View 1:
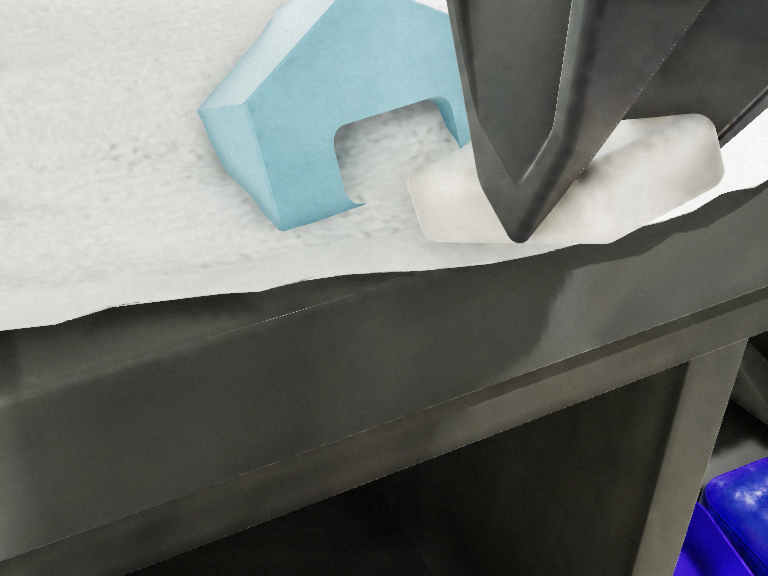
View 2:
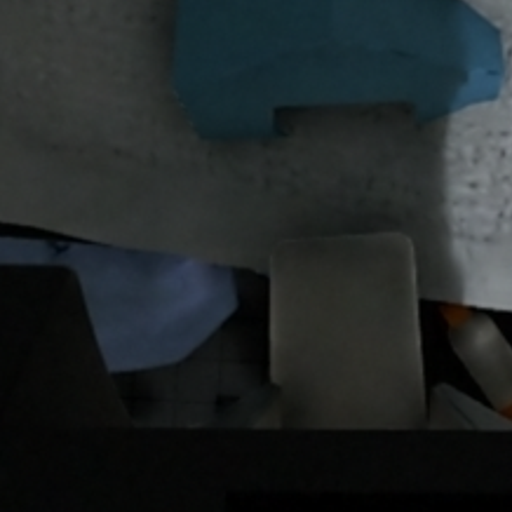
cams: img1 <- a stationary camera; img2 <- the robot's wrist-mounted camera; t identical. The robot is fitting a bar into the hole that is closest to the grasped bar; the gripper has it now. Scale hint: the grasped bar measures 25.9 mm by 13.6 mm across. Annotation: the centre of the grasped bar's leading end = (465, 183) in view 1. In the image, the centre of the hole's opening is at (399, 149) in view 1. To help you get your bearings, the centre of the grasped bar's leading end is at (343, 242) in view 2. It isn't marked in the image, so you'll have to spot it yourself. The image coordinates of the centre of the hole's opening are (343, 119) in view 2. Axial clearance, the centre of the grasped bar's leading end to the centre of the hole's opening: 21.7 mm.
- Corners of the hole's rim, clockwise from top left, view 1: (328, 129), (448, 92), (465, 167), (349, 208)
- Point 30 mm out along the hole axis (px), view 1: (487, 147)
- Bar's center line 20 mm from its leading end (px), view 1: (535, 180)
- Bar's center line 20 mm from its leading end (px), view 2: (348, 356)
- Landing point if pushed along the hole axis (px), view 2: (340, 131)
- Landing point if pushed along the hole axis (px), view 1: (404, 181)
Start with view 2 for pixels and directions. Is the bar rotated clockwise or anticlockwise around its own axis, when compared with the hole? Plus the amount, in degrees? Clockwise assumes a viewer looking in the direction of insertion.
Anticlockwise, 3.5 degrees
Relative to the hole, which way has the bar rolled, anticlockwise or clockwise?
Anticlockwise
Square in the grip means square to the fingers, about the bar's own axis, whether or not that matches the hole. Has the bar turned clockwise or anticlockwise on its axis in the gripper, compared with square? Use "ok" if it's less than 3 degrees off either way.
Anticlockwise
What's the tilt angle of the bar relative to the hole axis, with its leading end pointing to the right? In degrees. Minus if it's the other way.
-1.2
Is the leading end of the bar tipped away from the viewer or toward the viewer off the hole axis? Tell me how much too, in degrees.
Away, 2.2 degrees
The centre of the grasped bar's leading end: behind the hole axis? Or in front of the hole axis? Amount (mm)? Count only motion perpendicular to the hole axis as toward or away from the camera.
Behind, 6.3 mm
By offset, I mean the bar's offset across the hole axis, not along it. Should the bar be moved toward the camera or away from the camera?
toward the camera
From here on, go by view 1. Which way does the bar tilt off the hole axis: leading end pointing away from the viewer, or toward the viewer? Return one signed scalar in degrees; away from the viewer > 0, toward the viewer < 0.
-0.6
